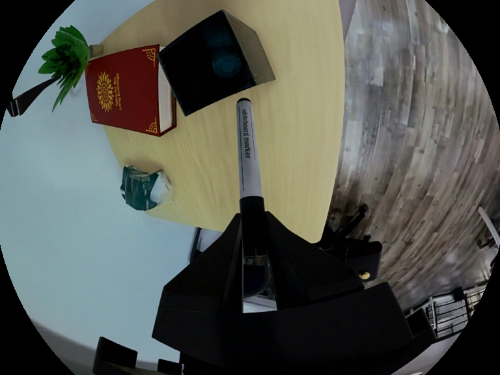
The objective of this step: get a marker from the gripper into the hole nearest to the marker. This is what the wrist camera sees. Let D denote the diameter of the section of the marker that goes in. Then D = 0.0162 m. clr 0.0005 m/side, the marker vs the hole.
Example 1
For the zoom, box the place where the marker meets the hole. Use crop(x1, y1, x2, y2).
crop(170, 30, 310, 170)
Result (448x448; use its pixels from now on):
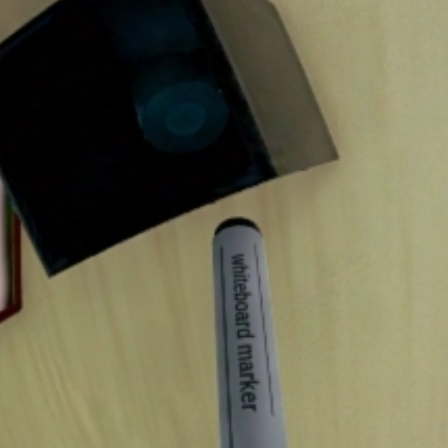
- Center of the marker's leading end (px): [237, 232]
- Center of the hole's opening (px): [185, 119]
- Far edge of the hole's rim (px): [191, 133]
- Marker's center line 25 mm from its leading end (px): [241, 285]
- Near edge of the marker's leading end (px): [231, 215]
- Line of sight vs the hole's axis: 32°
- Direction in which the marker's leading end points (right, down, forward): [-0.07, -0.91, 0.40]
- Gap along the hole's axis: 87.2 mm
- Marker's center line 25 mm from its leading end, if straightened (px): [258, 287]
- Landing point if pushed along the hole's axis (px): [184, 106]
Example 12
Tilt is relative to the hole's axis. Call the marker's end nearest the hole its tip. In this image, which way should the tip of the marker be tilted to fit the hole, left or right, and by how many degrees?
Left, 11 degrees
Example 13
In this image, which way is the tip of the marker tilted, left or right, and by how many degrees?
Right, 11 degrees
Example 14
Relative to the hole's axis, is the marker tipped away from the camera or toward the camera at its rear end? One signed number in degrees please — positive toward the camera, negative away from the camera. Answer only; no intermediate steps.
+7
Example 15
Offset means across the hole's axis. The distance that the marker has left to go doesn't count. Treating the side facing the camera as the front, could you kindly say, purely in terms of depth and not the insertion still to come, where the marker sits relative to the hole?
In front of it
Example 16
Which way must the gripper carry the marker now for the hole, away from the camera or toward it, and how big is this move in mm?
Away from the camera, 6.2 mm.
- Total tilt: 12°
